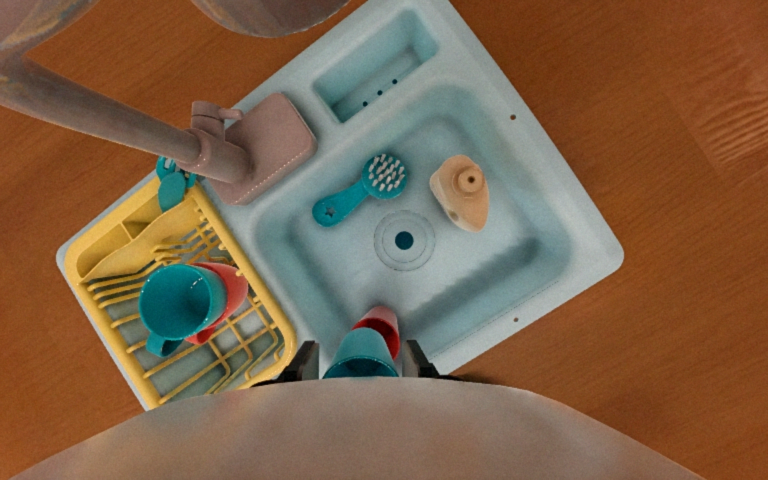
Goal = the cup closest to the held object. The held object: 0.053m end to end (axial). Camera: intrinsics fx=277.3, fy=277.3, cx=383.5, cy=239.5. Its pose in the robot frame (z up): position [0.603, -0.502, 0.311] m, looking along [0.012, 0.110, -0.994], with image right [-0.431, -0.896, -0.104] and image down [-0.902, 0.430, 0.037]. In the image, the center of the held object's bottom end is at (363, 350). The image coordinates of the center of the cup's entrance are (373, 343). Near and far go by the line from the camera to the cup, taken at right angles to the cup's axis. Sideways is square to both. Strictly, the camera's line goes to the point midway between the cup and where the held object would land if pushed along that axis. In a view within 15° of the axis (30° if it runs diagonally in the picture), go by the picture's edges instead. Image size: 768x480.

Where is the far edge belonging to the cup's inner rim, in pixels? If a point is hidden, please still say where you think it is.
(365, 365)
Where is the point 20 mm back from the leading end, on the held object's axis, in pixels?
(362, 365)
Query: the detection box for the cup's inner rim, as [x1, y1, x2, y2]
[349, 319, 398, 367]
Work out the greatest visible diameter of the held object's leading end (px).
47
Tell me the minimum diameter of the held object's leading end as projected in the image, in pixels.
46
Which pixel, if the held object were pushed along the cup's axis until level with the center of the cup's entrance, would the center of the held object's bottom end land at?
(371, 329)
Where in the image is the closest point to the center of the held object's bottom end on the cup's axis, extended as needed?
(365, 366)
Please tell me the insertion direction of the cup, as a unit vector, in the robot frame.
[0.00, 0.00, -1.00]
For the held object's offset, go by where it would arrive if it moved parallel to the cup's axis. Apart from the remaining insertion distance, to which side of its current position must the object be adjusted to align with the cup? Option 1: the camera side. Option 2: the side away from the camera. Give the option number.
2
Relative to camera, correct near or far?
Far
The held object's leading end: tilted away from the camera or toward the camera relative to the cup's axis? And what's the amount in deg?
3.2° away
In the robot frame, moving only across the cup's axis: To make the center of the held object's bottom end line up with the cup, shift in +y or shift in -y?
+y
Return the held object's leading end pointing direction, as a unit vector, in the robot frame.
[0.07, 0.14, -0.99]
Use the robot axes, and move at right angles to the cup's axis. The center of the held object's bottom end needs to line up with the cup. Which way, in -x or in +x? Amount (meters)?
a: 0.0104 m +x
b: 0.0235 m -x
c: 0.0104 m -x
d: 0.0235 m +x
c
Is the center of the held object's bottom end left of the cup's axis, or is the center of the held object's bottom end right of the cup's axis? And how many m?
0.0052 m left
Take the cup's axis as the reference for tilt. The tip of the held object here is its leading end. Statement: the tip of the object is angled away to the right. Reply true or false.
false
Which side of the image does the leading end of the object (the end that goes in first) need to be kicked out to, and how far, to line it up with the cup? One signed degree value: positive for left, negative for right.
-8.2°
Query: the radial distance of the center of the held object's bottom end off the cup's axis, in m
0.0110
